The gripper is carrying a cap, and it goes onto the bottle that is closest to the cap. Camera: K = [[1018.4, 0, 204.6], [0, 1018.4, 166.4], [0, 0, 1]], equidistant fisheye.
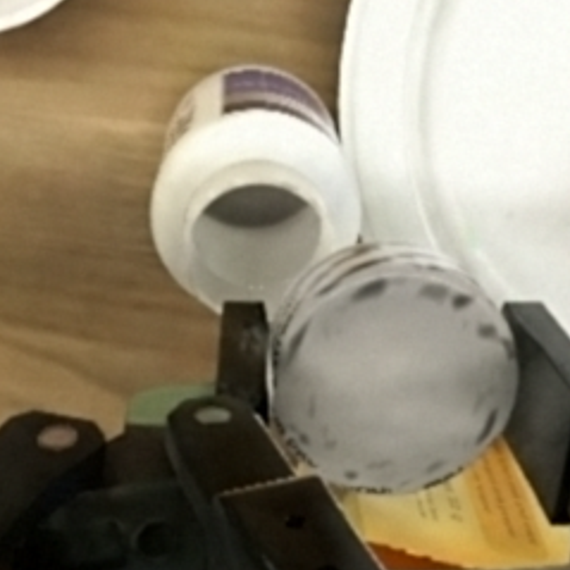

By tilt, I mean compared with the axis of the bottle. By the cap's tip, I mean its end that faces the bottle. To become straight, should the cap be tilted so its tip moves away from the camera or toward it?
It should be tilted so its tip moves toward the camera.
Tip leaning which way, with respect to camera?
Away from the camera.
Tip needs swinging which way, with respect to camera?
Toward the camera.
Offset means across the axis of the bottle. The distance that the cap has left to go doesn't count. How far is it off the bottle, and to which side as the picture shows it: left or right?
18.5 mm to the right
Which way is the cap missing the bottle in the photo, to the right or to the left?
It's missing it to the right.
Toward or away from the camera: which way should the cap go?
Toward the camera
